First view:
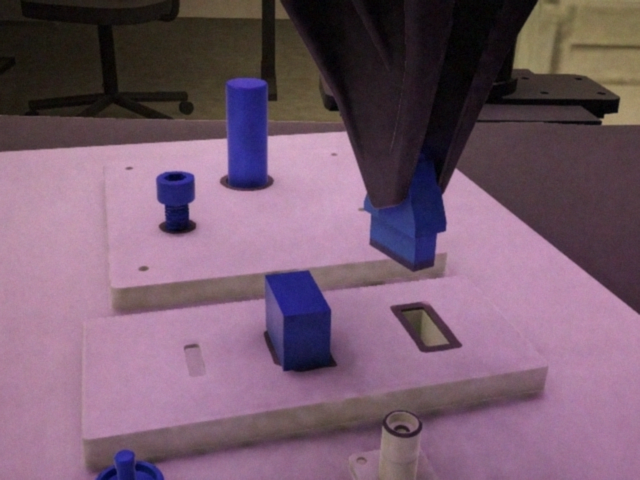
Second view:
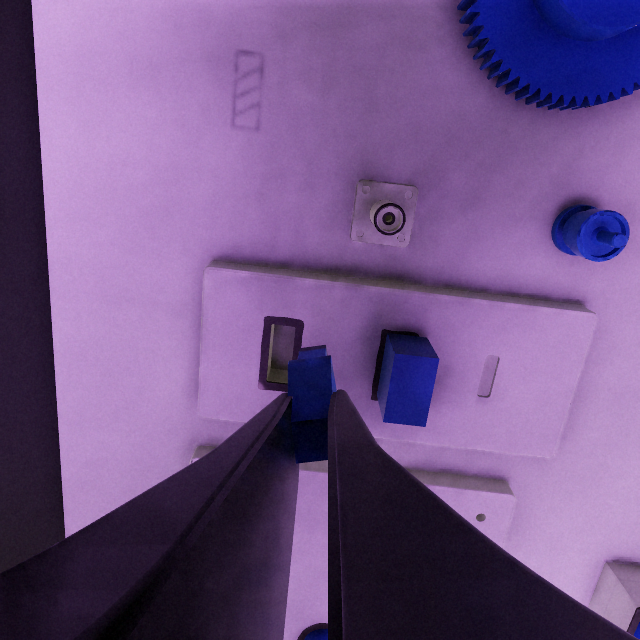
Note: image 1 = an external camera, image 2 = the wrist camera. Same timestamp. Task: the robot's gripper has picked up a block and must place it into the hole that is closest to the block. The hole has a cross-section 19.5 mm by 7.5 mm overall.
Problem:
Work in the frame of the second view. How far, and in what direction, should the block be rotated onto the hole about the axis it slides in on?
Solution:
15.6 degrees clockwise
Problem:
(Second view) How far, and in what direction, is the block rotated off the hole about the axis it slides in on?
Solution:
15.6 degrees counterclockwise
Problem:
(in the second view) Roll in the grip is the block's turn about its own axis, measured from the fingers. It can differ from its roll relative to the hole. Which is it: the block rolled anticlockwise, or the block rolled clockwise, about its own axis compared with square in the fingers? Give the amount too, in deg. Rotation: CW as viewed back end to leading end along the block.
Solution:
4.2 degrees anticlockwise
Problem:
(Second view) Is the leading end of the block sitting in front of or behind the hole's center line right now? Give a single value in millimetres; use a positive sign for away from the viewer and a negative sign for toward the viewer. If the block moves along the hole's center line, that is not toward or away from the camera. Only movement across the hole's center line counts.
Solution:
-6.4
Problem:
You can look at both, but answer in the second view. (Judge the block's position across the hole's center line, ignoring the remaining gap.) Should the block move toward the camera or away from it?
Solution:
away
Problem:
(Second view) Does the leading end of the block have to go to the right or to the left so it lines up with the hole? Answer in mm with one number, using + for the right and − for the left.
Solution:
-11.5
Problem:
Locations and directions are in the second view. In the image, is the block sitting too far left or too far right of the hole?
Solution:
Right
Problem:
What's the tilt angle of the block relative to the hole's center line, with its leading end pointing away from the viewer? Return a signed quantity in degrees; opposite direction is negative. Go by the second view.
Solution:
-2.3
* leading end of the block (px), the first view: [400, 255]
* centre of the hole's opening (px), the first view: [424, 325]
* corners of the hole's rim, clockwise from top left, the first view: [399, 309], [423, 306], [452, 343], [426, 347]
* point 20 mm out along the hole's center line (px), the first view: [432, 262]
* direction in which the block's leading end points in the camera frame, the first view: [-0.02, 0.91, 0.41]
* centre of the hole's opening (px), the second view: [280, 355]
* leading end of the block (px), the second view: [318, 379]
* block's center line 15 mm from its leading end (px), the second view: [316, 411]
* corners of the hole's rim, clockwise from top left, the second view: [271, 323], [295, 326], [289, 385], [265, 382]
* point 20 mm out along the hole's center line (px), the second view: [272, 383]
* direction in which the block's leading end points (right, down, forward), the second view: [0.03, -0.34, 0.94]
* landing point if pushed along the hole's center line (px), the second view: [321, 342]
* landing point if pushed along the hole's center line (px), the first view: [392, 342]
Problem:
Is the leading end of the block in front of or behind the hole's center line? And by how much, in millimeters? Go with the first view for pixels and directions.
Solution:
10.2 mm in front
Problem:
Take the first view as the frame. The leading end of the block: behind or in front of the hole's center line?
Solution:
in front
